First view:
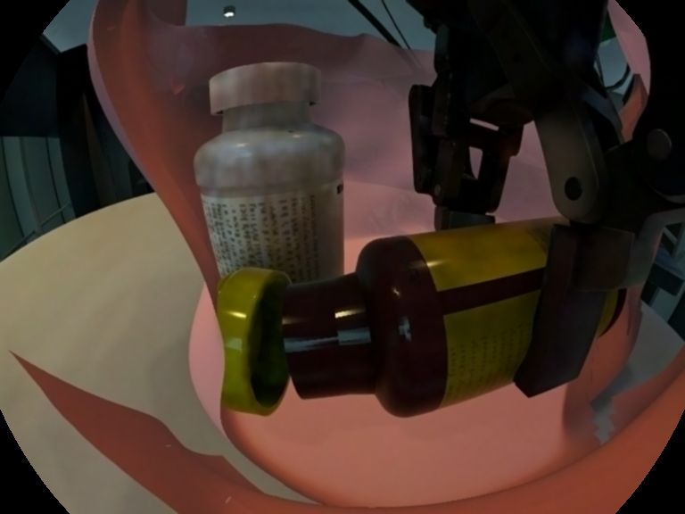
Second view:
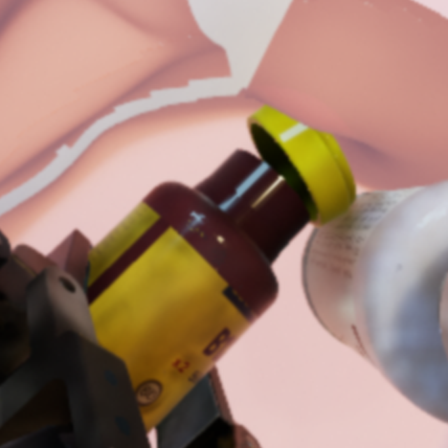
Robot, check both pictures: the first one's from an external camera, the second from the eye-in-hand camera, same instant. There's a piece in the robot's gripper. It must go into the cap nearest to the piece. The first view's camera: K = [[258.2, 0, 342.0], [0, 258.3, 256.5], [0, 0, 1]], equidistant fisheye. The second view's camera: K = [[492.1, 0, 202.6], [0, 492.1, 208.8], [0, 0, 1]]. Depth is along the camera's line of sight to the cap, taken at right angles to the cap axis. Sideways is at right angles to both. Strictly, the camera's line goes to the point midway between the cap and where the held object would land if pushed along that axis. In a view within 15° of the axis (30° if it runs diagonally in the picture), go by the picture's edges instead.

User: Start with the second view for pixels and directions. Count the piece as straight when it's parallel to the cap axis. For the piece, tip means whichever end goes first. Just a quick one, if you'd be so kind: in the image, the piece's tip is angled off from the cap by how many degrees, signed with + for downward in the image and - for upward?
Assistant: -12°
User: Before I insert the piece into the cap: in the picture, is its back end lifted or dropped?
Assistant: Dropped
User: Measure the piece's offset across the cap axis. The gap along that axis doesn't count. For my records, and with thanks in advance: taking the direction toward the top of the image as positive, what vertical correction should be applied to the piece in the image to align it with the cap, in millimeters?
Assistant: +1.7 mm
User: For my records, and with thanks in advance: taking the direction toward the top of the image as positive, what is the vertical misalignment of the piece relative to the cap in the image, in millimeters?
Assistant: -1.7 mm
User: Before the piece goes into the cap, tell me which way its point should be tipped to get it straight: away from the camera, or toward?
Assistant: Toward
